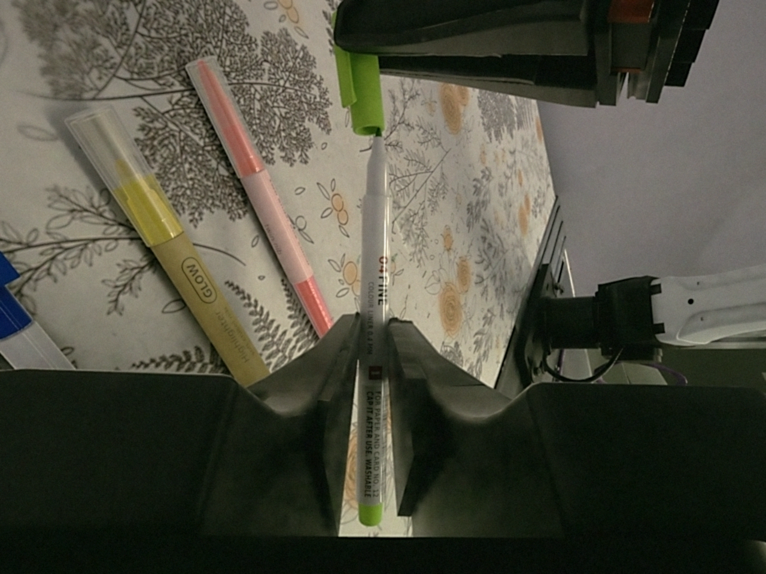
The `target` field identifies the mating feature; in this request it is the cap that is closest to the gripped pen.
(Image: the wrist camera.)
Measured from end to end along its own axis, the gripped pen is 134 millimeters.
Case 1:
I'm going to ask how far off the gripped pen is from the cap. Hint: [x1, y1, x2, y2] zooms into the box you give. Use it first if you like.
[300, 110, 420, 230]
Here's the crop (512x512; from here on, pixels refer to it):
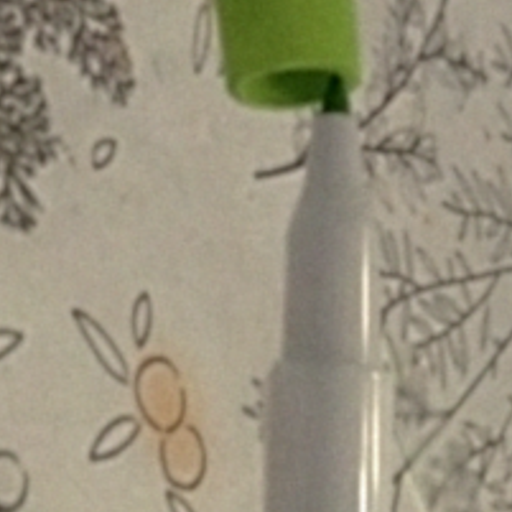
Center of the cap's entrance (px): [294, 86]
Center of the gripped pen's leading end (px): [336, 75]
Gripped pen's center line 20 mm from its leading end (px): [330, 328]
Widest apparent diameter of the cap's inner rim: 103 px
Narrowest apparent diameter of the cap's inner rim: 35 px
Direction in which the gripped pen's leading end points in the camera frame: [0.02, -1.00, -0.02]
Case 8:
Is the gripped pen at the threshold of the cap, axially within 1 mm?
Yes
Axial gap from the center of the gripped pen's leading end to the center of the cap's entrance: 0.5 mm
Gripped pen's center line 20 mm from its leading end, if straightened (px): [364, 327]
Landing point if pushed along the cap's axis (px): [335, 68]
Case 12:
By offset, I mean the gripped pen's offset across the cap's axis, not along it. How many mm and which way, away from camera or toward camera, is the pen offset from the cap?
3.1 mm toward the camera.
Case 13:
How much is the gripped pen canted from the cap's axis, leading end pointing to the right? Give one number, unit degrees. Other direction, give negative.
7.6
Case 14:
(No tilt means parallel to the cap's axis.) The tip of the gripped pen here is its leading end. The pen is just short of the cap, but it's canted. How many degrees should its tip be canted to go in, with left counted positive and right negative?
+7.6°
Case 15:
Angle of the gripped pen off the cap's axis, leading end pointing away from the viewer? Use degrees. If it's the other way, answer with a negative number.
0.5
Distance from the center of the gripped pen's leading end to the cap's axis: 4.6 mm
